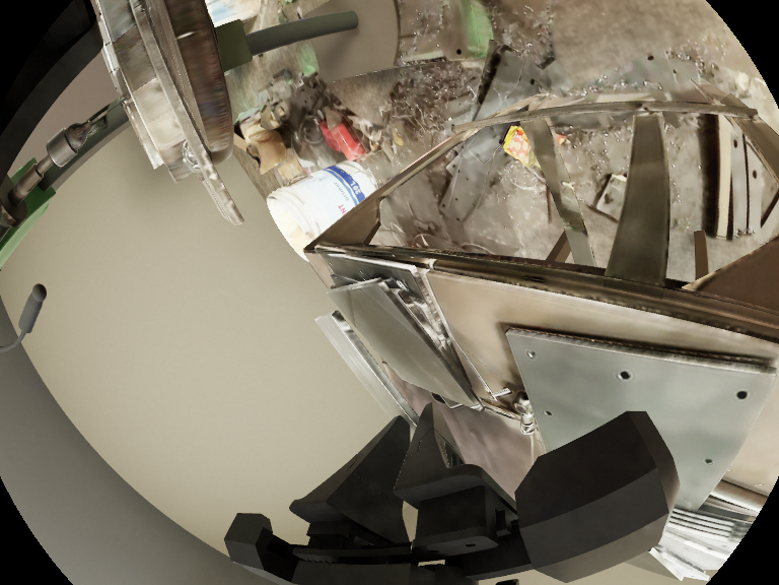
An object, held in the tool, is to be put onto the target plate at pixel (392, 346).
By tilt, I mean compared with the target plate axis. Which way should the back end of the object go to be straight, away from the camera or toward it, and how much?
Toward the camera, 2 degrees.
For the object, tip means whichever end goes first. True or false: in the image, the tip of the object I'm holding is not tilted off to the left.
True
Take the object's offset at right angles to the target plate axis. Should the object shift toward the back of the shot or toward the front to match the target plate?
Toward the back
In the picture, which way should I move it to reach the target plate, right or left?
left
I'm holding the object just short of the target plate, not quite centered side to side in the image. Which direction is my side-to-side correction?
Leftward.
